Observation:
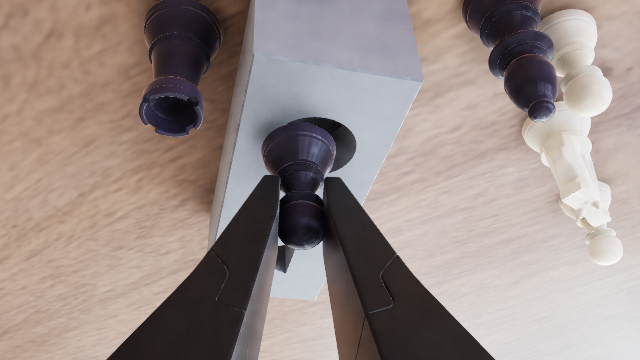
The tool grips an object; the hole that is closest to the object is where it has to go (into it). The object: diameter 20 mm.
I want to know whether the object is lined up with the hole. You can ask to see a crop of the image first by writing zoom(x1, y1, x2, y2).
zoom(120, 50, 400, 330)
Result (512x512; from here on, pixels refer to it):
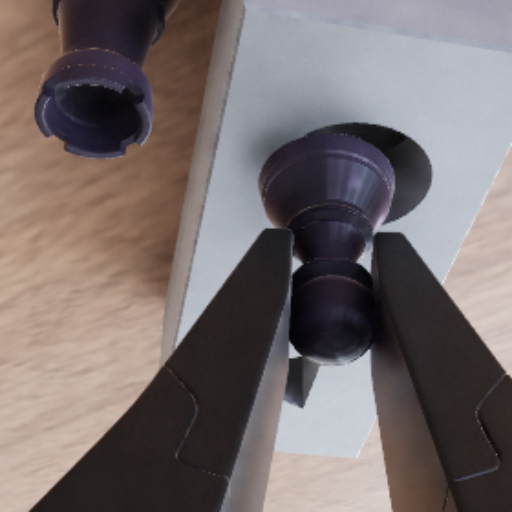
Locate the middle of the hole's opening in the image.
(352, 179)
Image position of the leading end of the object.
(326, 183)
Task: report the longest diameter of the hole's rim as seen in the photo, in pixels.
160
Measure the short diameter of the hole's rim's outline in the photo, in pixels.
107
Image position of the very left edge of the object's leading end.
(258, 186)
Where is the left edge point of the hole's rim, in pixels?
(272, 182)
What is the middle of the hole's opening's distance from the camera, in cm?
17.2 cm
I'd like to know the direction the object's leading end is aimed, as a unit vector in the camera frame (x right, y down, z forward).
[-0.05, -0.73, 0.68]
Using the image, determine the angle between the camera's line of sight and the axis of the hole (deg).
48
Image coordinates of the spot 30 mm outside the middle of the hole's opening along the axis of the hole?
(360, 345)
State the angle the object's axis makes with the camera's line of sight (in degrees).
44
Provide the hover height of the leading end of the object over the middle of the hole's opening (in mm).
4
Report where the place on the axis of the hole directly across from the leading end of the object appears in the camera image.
(353, 197)
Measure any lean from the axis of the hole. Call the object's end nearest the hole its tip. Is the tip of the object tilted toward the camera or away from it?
away
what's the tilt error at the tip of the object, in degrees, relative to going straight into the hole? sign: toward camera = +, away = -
-4°
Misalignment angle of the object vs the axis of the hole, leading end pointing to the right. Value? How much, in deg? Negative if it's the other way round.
0
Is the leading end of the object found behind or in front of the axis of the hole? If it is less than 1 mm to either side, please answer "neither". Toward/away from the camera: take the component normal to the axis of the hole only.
In front
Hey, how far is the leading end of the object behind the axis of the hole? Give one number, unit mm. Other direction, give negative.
-3
